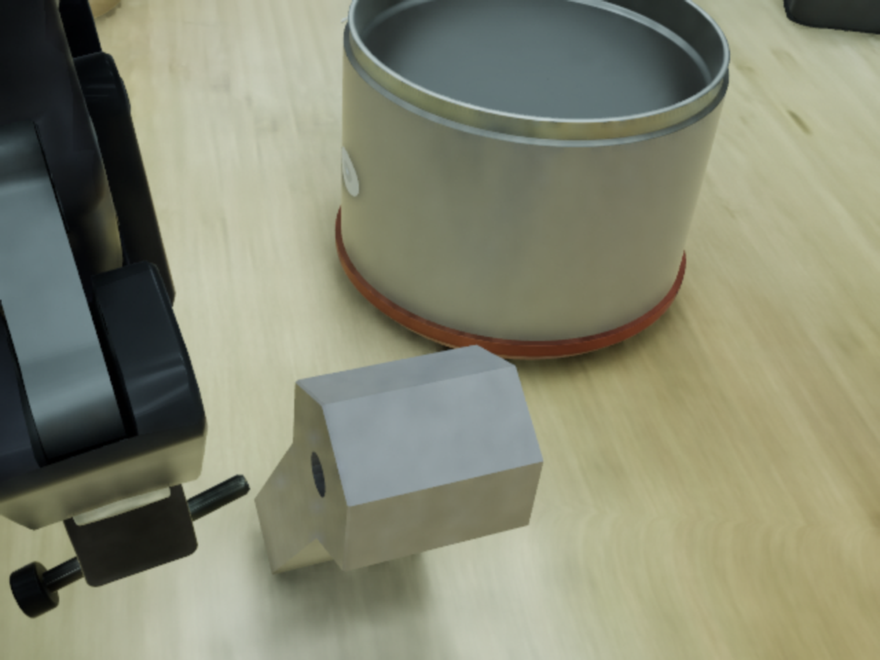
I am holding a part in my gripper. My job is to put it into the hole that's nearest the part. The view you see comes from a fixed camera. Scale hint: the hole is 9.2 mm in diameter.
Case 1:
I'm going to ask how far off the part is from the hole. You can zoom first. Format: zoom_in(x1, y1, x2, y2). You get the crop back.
zoom_in(140, 360, 330, 550)
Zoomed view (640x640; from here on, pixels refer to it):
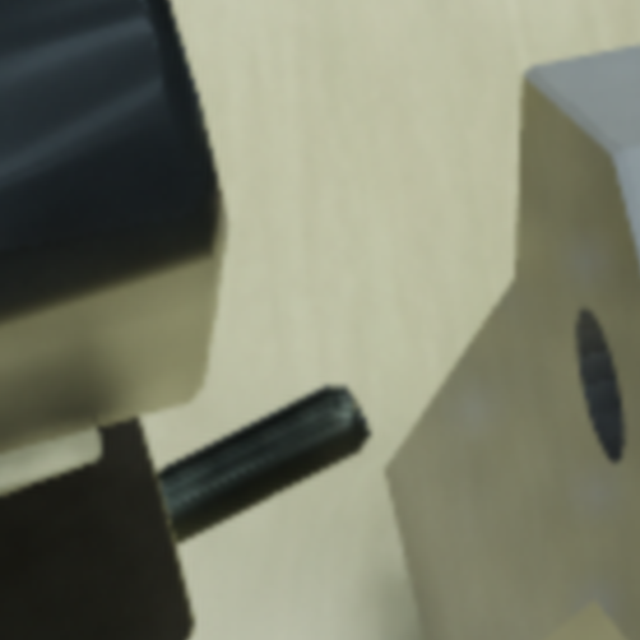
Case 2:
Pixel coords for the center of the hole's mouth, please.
(600, 385)
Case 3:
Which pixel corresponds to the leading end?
(358, 410)
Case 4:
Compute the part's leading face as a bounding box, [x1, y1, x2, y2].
[341, 377, 375, 444]
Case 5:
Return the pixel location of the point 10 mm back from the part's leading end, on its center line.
(199, 491)
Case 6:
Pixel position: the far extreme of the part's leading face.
(361, 407)
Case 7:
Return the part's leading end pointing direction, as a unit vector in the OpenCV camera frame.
[0.89, -0.45, 0.08]
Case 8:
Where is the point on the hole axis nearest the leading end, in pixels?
(356, 439)
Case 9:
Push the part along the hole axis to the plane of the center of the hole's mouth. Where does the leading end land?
(604, 356)
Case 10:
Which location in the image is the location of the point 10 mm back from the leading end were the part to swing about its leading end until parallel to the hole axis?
(184, 449)
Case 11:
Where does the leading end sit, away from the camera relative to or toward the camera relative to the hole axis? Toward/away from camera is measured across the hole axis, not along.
Toward
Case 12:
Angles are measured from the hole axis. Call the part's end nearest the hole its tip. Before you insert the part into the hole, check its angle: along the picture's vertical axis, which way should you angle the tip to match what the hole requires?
Down
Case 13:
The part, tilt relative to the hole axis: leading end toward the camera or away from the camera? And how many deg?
Toward, 16.1°
